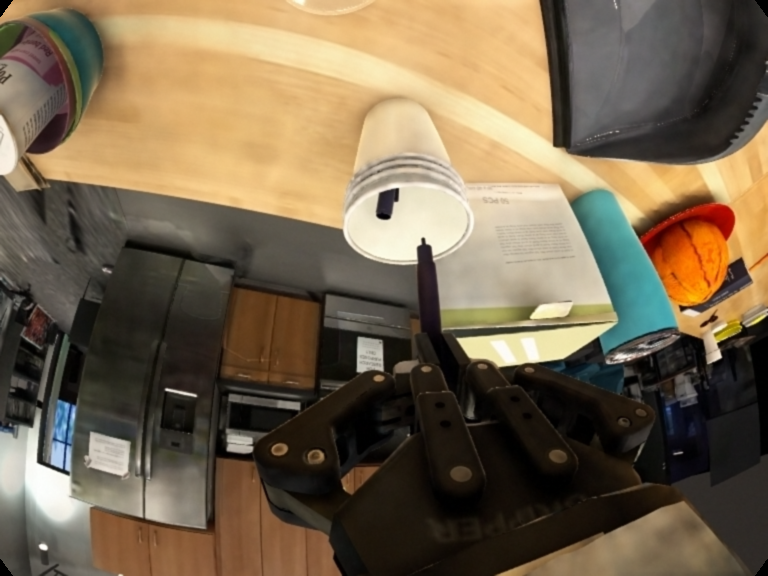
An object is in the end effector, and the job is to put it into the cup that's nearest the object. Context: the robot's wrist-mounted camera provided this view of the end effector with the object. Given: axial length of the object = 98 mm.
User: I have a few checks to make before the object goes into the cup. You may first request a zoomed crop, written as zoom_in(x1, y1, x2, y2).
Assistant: zoom_in(310, 90, 610, 390)
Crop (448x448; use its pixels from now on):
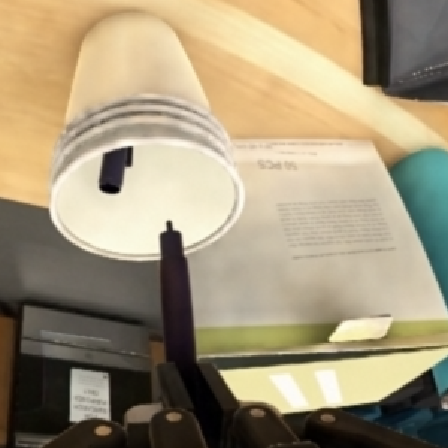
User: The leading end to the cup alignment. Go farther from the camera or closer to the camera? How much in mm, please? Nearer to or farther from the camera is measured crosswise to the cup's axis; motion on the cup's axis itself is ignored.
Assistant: closer, 3.9 mm
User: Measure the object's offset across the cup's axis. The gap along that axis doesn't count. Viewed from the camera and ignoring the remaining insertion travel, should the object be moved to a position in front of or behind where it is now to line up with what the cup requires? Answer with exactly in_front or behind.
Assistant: in_front
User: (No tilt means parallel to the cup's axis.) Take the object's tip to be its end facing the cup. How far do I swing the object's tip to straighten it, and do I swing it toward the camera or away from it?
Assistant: 4°, away from the camera
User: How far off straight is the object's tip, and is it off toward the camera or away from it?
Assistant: 4°, toward the camera
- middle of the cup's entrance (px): (147, 210)
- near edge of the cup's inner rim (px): (138, 144)
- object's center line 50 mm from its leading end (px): (179, 337)
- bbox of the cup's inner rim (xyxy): [56, 143, 236, 258]
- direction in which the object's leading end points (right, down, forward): [-0.02, -0.91, 0.41]
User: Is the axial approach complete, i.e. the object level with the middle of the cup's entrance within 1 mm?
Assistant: no
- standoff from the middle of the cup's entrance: 3.4 mm
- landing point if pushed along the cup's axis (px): (168, 213)
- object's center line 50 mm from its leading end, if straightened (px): (181, 334)
